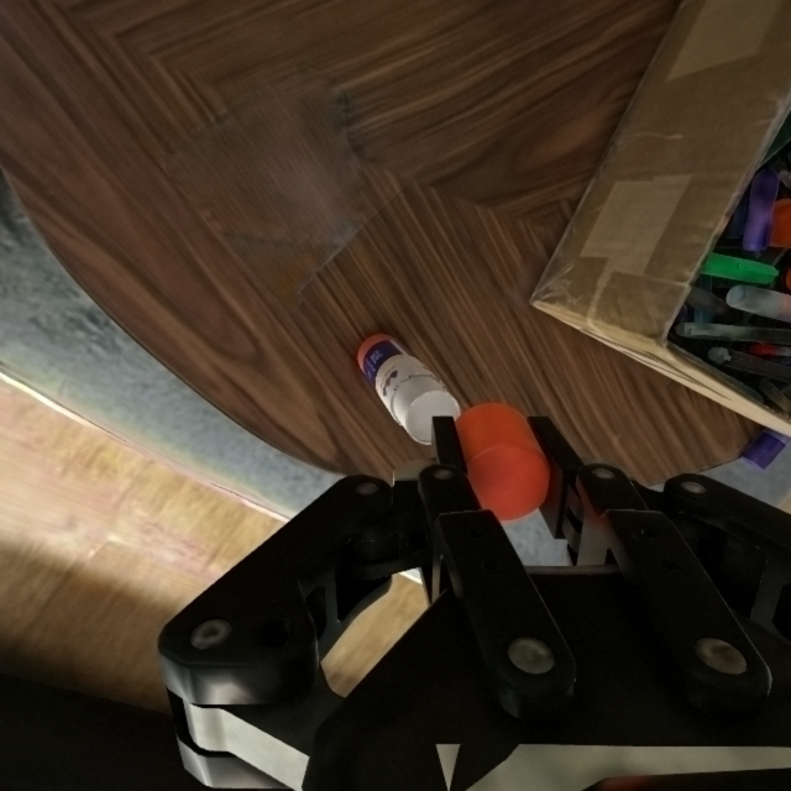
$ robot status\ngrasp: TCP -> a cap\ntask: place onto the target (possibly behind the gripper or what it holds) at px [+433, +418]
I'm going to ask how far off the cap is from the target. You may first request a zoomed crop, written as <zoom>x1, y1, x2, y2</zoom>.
<zoom>370, 330, 580, 540</zoom>
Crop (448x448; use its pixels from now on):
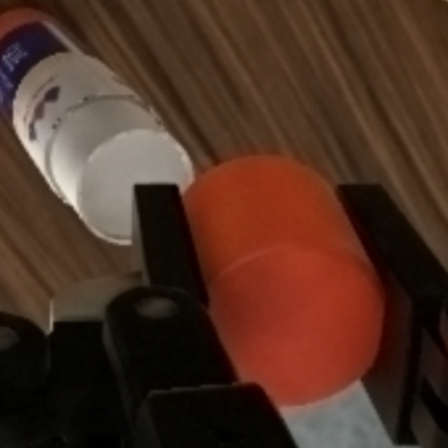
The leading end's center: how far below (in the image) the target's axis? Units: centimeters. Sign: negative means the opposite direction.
-1.0
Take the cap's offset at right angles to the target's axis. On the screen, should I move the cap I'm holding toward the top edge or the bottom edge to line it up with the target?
bottom
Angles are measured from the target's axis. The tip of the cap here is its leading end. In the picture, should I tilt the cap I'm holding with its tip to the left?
Yes
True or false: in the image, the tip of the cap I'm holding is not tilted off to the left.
True
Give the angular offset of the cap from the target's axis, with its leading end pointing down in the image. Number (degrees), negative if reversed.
-5
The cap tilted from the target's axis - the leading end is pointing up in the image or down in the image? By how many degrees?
5° up
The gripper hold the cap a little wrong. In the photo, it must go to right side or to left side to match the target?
Left side
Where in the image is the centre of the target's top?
(135, 188)
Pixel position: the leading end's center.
(254, 233)
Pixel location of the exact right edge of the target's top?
(194, 182)
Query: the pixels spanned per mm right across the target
5.0
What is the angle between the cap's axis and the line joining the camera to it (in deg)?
32
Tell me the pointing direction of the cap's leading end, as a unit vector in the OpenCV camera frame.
[-0.03, -0.42, 0.91]
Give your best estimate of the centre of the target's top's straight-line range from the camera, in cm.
21.1 cm
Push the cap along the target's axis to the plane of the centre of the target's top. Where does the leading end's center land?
(155, 136)
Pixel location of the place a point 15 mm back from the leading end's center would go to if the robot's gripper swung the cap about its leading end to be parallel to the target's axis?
(298, 277)
